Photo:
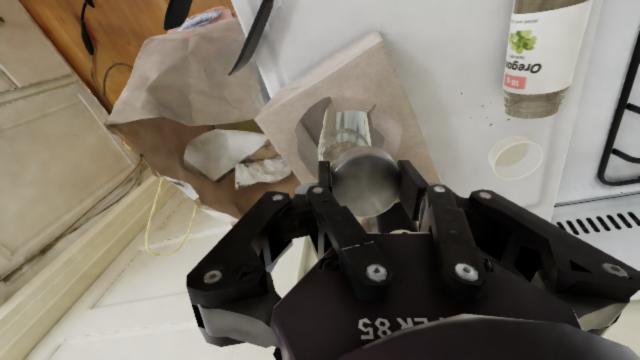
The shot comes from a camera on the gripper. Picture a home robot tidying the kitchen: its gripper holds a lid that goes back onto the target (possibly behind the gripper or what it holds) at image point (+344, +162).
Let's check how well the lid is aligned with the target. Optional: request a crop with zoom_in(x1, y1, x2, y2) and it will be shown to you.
zoom_in(290, 90, 450, 250)
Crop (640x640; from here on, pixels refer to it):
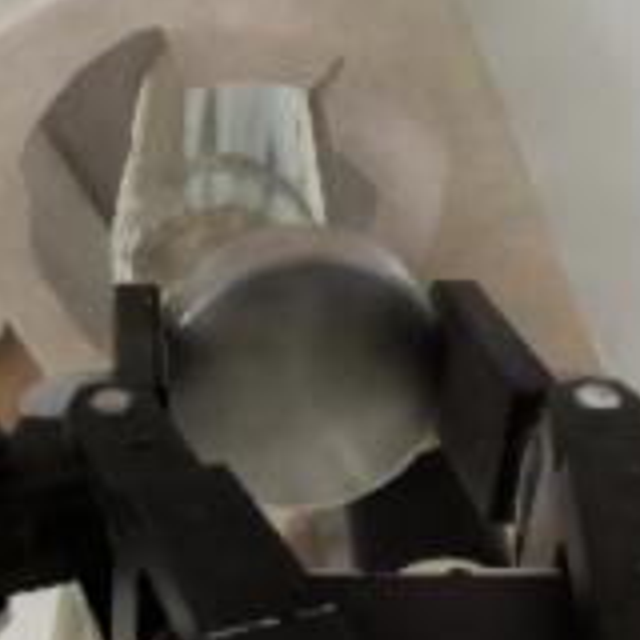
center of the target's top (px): (216, 288)
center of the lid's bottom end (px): (290, 354)
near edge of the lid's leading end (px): (287, 222)
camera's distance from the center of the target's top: 20.2 cm
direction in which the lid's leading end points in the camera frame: [-0.02, -0.44, 0.90]
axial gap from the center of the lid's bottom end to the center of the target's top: 31 mm
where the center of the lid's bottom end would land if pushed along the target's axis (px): (283, 260)
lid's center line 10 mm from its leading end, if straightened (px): (293, 390)

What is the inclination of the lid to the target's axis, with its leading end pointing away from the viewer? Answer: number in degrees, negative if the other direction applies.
8

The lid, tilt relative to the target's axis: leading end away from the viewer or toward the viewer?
away

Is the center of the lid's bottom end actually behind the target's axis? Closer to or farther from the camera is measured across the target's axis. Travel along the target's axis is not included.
no

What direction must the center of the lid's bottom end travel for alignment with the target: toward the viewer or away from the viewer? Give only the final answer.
away
